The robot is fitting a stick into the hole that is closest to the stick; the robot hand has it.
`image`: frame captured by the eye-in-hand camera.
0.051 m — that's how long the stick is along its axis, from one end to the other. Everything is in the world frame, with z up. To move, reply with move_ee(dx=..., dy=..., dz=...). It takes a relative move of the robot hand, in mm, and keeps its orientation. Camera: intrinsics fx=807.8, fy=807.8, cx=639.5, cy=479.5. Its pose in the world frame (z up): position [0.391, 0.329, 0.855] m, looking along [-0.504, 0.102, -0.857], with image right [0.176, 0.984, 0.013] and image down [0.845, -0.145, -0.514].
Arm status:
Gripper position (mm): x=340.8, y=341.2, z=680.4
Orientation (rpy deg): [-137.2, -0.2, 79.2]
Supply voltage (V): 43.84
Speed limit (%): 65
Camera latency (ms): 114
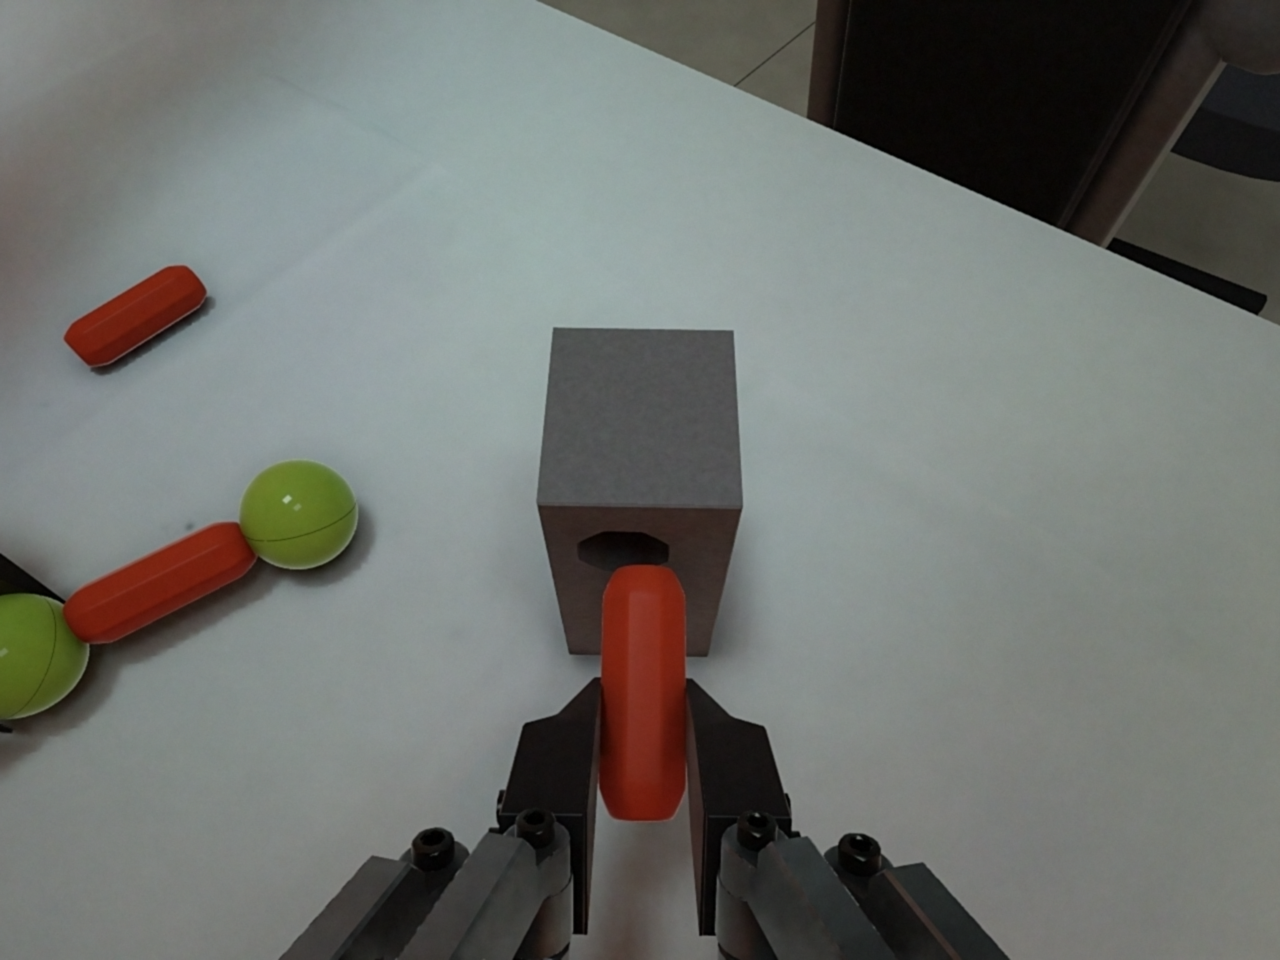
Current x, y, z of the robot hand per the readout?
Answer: x=340.8, y=341.2, z=680.4
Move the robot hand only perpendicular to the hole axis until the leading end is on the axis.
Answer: move_ee(dx=-0.9, dy=-4.8, dz=-6.0)
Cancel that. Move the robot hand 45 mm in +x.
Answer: move_ee(dx=45.0, dy=0.0, dz=0.0)
